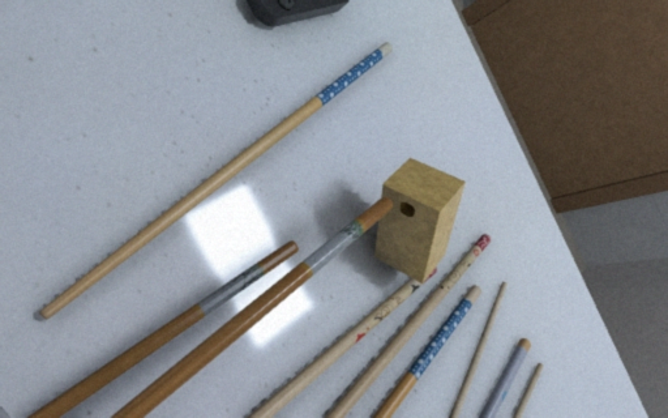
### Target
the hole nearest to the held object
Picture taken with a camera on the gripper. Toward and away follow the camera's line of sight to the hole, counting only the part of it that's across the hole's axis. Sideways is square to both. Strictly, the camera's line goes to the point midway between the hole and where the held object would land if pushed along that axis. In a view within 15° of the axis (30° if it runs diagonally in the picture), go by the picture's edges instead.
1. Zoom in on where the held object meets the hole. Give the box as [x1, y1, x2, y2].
[320, 140, 460, 280]
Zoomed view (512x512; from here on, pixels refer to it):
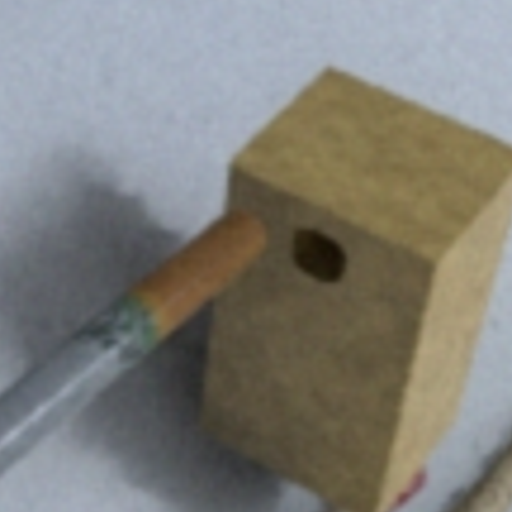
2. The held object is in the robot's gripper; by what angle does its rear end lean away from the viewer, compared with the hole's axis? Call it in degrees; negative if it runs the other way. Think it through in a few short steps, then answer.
If it were straight, the held object would be seen about 49° from end-on
It's seen about 49° from end-on
Its rear end leans 49 - 49 = 0°
Answer: 0
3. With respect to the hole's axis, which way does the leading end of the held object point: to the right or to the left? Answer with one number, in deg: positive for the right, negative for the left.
4
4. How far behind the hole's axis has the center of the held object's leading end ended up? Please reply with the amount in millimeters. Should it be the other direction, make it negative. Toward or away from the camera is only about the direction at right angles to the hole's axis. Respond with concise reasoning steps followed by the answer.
Leading end at (247, 230), hole at (318, 255)
Gap along the axis ≈ 6.7 mm
Pushed straight in, it lands at (274, 202)
Its miss has a component of 8.1 px toward the viewer
Scale that way ≈ 5.07 px/mm
Offset = 8.1 / 5.07 = 1.6 mm
Answer: -1.6
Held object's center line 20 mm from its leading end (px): (152, 308)
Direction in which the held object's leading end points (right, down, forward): [0.66, -0.49, 0.57]
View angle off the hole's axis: 48°
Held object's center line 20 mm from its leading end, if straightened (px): (161, 317)
